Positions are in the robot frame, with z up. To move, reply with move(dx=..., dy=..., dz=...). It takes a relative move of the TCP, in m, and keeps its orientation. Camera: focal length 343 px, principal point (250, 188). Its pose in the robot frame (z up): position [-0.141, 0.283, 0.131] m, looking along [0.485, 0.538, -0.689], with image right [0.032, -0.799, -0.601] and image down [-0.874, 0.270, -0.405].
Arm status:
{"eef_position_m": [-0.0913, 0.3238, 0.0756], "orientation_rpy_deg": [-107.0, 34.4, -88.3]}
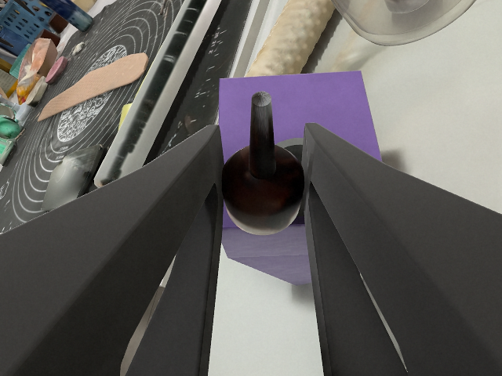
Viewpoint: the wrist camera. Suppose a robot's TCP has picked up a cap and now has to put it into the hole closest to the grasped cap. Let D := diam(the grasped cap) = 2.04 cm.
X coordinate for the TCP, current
-0.0913 m
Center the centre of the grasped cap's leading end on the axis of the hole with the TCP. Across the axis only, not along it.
move(dx=0.0121, dy=-0.0098, dz=-0.0061)
